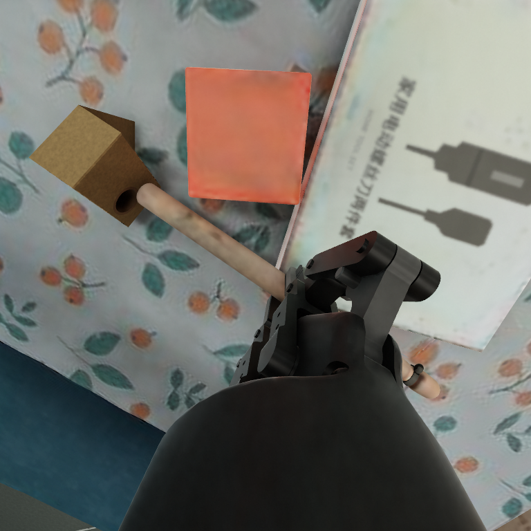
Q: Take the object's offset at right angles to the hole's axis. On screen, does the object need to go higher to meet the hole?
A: No
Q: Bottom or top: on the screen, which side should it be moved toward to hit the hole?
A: bottom
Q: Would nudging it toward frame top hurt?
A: Yes
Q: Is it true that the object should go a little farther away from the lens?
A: Yes
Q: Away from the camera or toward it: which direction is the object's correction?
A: Away from the camera.
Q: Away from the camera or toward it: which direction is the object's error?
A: Toward the camera.
